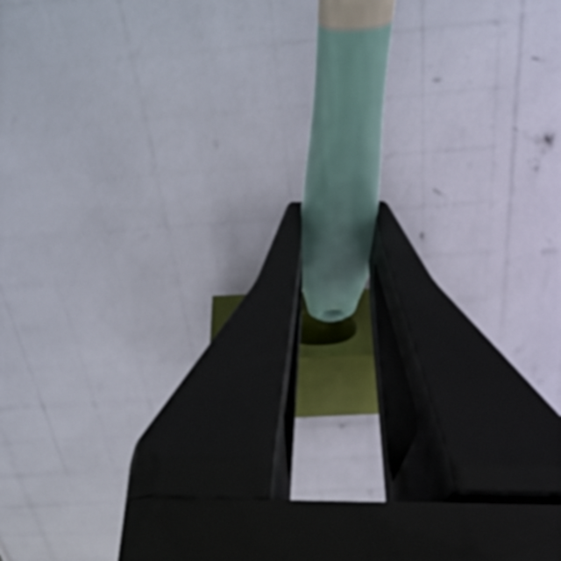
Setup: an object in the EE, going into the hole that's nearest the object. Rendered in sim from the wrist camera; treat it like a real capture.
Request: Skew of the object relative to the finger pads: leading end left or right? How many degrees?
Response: 0 degrees
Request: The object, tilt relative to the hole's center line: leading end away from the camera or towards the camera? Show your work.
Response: Leading end at (330, 317)
50 mm back along its center line: (338, 228)
If it were straight, that would be at (338, 201)
The difference has a component of 24.5 px towards the camera
At about 2.98 px/mm, that's 24.5 / 2.98 = 8.2 mm
Its rear end leans asin(8.2 / 50) = 9° that way, so its leading end points away from the camera
Answer: away
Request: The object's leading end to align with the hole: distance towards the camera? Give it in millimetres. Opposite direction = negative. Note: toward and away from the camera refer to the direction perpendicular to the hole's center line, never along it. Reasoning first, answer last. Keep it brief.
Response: Leading end at (330, 317), hole at (320, 328)
Gap along the axis ≈ 3.6 mm
Pushed straight in, it lands at (330, 323)
Its miss has a component of 5.8 px away from the camera
Scale that way ≈ 2.63 px/mm
Offset = 5.8 / 2.63 = 2.2 mm
Answer: 2.2
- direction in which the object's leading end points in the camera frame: [0.04, 0.48, 0.88]
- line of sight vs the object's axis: 25 degrees
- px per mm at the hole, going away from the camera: 2.7
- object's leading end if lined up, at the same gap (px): (320, 322)
